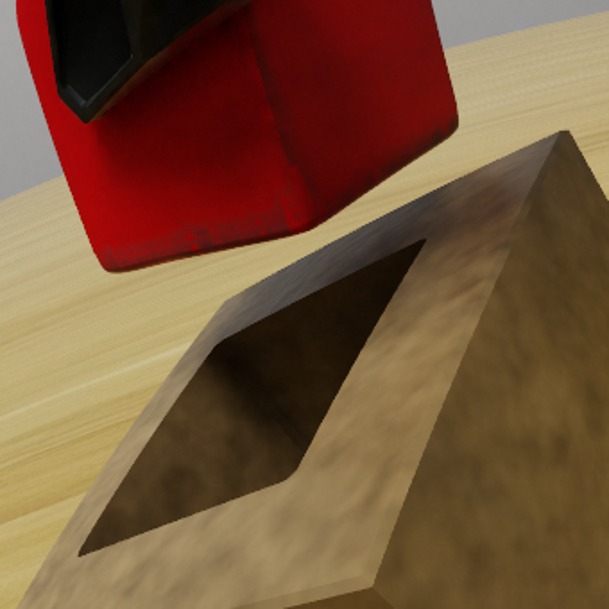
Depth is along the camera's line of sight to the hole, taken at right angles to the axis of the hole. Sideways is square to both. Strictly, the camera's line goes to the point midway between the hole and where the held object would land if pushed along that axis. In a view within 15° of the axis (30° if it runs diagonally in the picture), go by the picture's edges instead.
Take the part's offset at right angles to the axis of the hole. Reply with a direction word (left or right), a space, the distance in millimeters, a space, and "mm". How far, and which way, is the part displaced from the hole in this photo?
right 18.8 mm

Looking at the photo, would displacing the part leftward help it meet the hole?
Yes

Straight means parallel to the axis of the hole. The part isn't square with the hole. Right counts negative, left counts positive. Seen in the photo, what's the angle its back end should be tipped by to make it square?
15°

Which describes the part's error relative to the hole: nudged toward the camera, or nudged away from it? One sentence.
It's nudged away from the camera.

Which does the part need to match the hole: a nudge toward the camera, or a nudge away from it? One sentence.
It needs a nudge toward the camera.
